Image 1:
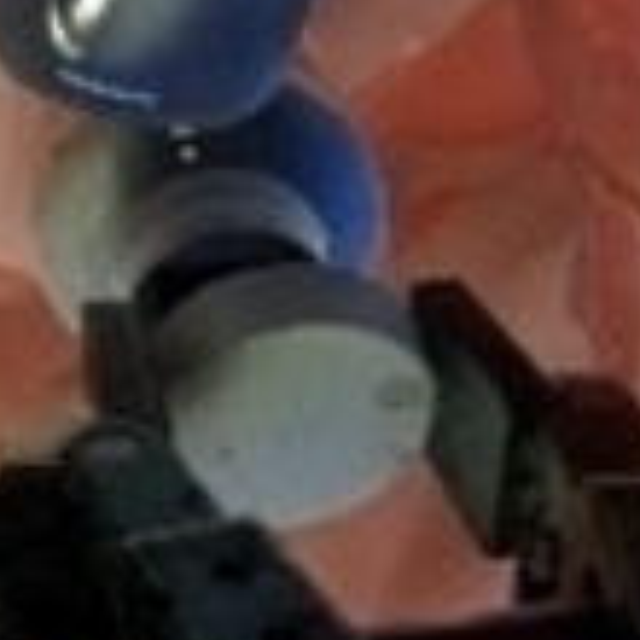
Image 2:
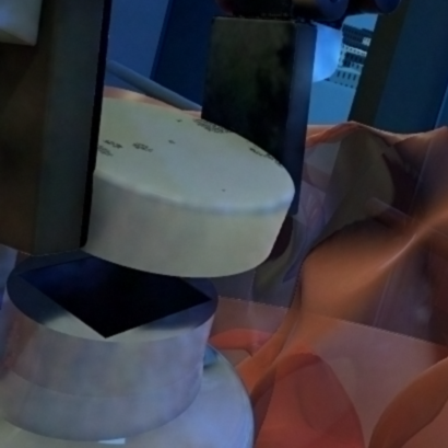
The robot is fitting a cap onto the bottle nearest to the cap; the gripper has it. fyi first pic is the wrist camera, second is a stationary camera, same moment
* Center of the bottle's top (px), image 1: (232, 322)
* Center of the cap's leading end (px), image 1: (275, 375)
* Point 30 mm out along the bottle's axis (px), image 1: (266, 466)
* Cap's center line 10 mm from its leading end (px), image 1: (289, 430)
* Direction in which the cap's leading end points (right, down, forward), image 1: [-0.04, -0.61, 0.79]
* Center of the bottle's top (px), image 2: (120, 286)
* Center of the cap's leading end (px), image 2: (157, 208)
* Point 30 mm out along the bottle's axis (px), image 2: (164, 111)
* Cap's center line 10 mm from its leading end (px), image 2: (177, 154)
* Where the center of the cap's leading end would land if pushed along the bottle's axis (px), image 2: (138, 279)
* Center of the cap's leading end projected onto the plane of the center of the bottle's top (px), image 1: (260, 318)
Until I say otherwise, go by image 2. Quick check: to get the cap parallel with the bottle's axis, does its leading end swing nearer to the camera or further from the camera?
Nearer
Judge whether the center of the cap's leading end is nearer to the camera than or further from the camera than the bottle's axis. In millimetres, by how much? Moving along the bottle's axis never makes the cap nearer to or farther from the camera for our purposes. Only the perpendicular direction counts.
3.1 mm further
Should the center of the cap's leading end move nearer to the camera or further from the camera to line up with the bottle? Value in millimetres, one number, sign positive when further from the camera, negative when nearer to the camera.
-3.1
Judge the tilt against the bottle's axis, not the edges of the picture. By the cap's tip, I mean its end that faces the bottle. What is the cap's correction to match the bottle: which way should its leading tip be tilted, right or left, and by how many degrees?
Right, 5 degrees
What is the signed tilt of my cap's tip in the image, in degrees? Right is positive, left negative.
-5°
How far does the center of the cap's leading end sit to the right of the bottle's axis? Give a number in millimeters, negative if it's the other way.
2.5
